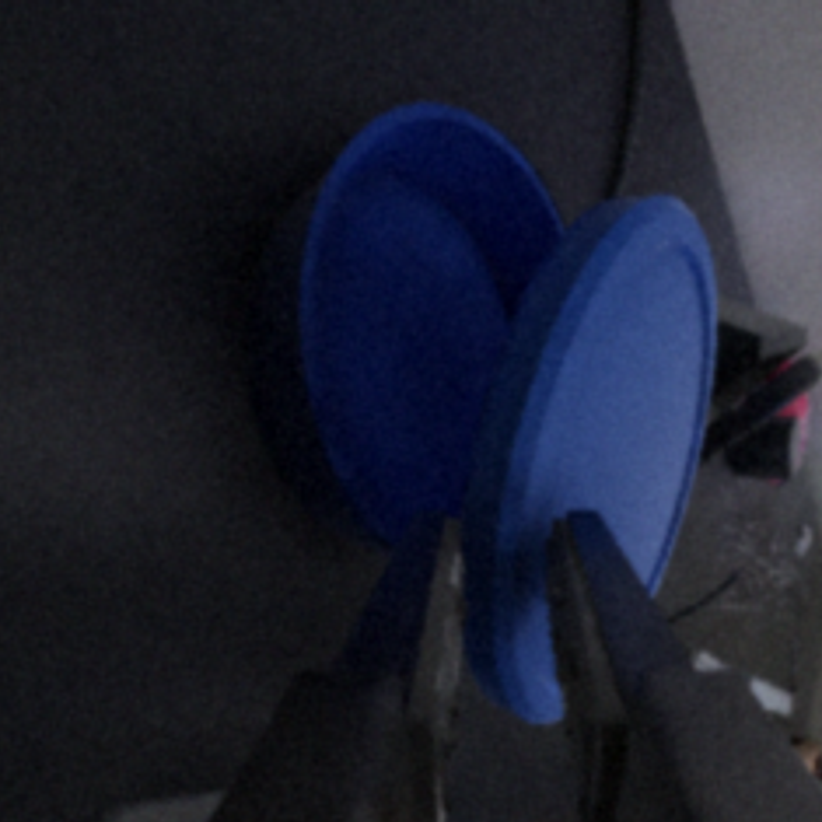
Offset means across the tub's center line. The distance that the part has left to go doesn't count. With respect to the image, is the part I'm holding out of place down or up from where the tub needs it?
down
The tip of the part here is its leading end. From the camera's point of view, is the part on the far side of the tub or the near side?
The far side
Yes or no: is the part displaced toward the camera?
No
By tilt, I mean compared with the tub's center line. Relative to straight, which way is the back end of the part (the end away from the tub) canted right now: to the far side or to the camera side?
Far side
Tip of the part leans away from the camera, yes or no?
No
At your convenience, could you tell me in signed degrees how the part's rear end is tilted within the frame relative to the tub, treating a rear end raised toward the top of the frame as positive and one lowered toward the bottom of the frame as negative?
-8°
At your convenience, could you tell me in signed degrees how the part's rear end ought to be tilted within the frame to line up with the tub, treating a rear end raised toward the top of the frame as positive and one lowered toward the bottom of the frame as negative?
+8°
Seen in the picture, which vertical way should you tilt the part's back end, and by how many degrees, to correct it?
Up, 8°
